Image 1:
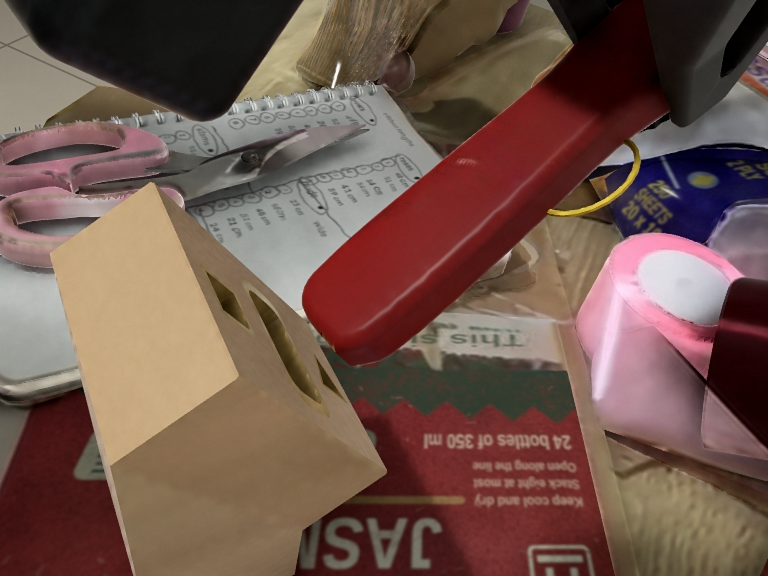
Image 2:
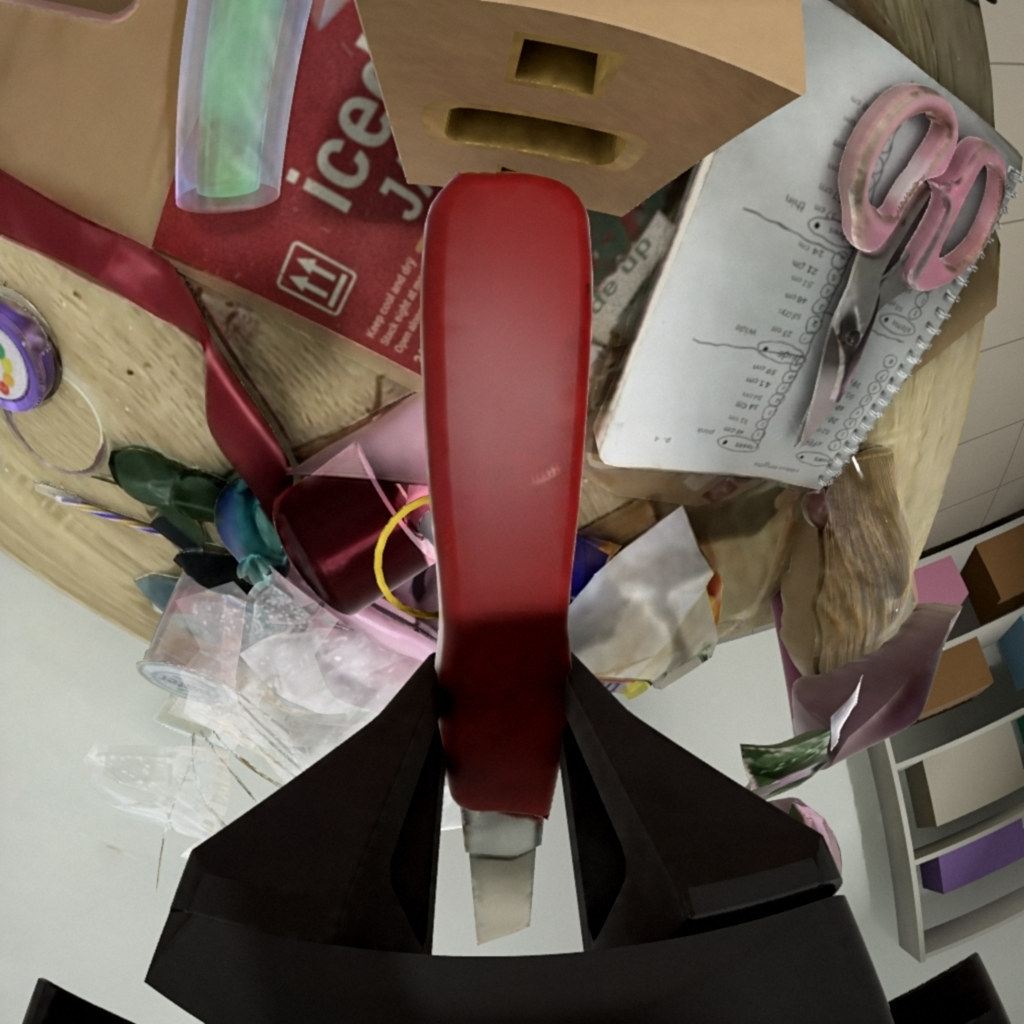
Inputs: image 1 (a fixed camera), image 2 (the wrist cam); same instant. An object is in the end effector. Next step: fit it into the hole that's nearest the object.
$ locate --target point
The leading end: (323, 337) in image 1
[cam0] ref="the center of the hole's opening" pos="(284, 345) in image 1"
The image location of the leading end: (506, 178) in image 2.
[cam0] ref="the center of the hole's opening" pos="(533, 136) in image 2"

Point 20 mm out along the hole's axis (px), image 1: (355, 297)
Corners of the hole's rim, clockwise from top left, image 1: (244, 284), (275, 311), (325, 408), (295, 386)
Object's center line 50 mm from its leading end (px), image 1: (485, 194)
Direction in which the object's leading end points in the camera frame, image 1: [-0.75, 0.66, -0.01]
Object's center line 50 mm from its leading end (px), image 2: (503, 461)
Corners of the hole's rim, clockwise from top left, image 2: (443, 105), (634, 139), (607, 168), (444, 141)
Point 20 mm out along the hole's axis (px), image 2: (518, 239)
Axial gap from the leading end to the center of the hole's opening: 8.7 mm
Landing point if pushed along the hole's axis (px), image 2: (513, 135)
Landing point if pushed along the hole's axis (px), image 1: (292, 358)

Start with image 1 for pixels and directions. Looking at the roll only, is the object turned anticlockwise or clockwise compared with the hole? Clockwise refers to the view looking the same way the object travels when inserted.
Clockwise

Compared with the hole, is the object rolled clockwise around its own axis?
Yes

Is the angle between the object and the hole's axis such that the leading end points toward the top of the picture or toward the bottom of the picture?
Down

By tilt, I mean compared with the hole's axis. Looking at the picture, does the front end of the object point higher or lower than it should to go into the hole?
lower

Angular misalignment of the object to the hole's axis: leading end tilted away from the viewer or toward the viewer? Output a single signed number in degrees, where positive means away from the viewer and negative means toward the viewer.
-3

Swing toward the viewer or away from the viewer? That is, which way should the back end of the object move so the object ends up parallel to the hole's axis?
Toward

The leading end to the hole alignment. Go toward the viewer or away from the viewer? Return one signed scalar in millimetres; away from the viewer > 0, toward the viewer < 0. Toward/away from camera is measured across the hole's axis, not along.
1.0

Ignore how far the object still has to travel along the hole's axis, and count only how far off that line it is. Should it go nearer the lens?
No

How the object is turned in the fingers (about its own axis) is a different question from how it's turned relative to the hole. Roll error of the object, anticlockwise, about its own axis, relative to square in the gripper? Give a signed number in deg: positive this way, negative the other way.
-11

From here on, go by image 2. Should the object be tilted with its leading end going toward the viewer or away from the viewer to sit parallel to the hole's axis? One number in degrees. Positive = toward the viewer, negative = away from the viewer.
1
